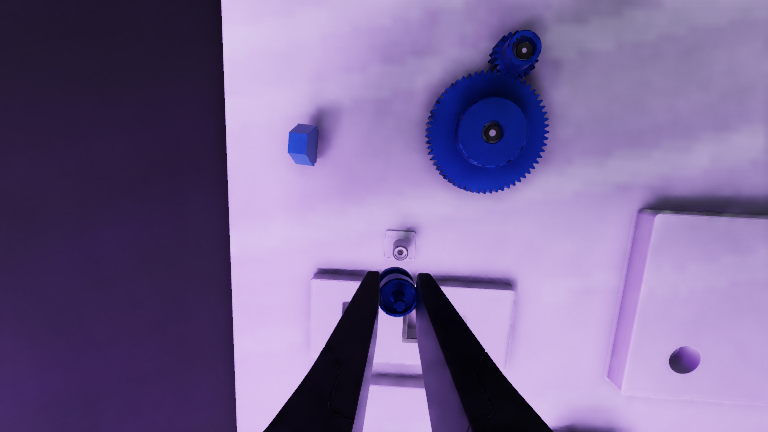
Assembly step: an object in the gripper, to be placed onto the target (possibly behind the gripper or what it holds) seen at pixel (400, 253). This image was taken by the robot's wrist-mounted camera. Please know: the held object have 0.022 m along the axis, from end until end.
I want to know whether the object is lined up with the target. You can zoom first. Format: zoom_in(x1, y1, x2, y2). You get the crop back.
zoom_in(310, 220, 440, 350)
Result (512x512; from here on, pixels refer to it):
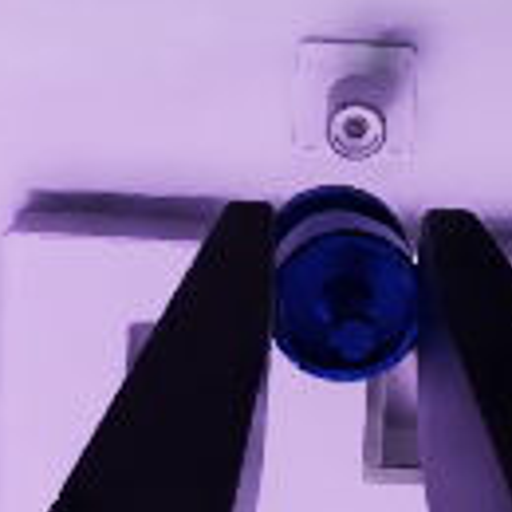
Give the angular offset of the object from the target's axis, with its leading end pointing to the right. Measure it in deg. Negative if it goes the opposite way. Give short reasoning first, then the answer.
Leading end at (333, 255)
20 mm back along its center line: (352, 328)
If it were straight, that would be at (332, 349)
The difference has a component of 20.2 px to the right
At about 12.31 px/mm, that's 20.2 / 12.31 = 1.6 mm
Its rear end leans asin(1.6 / 20) = 5° that way, so its leading end points to the left
Answer: -5
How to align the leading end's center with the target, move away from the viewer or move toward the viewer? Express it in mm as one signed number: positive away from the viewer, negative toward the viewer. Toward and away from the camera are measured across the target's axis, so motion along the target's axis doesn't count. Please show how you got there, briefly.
Leading end at (333, 255), target at (356, 131)
Gap along the axis ≈ 49.9 mm
Pushed straight on, it lands at (336, 114)
Its miss has a component of 17.3 px toward the viewer
Scale that way ≈ 7.15 px/mm
Offset = 17.3 / 7.15 = 2.4 mm
Answer: 2.4
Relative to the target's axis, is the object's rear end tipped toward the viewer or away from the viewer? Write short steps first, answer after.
If it were straight, the object would be seen about 22° from end-on
It's seen about 17° from end-on
Its rear end leans 22 - 17 = 5° toward the viewer, so its leading end points away from the viewer
Answer: Toward
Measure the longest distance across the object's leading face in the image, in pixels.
151 px
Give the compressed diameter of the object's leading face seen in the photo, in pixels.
144 px
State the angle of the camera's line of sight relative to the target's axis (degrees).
17°
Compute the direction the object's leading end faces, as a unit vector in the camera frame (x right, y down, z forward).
[-0.04, -0.09, 1.00]
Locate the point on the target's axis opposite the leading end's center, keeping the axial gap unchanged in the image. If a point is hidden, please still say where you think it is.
(361, 279)
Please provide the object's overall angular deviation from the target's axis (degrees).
7°
